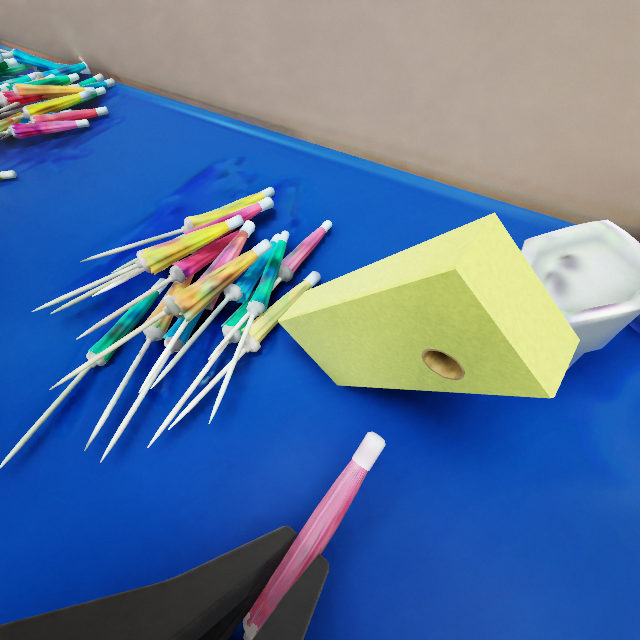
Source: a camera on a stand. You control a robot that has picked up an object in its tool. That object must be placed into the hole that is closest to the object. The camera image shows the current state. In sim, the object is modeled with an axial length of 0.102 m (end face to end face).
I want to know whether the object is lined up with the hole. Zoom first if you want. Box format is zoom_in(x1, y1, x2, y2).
zoom_in(230, 280, 520, 570)
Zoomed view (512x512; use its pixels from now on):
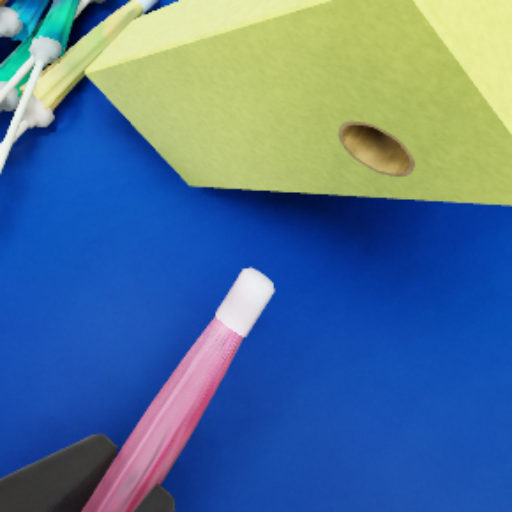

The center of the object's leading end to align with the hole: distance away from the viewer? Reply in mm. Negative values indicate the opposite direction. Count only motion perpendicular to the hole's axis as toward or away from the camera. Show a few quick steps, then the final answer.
Leading end at (262, 274), hole at (375, 149)
Gap along the axis ≈ 24.2 mm
Pushed straight in, it lands at (346, 147)
Its miss has a component of 13.0 px away from the viewer
Scale that way ≈ 3.28 px/mm
Offset = 13.0 / 3.28 = 4.0 mm
So: -4.0

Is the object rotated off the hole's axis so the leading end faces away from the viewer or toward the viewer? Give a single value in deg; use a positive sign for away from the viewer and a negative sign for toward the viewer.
-20
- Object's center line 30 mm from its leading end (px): (142, 464)
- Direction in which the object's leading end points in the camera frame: [0.56, -0.83, 0.10]
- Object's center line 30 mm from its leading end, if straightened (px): (129, 475)
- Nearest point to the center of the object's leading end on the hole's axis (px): (290, 283)
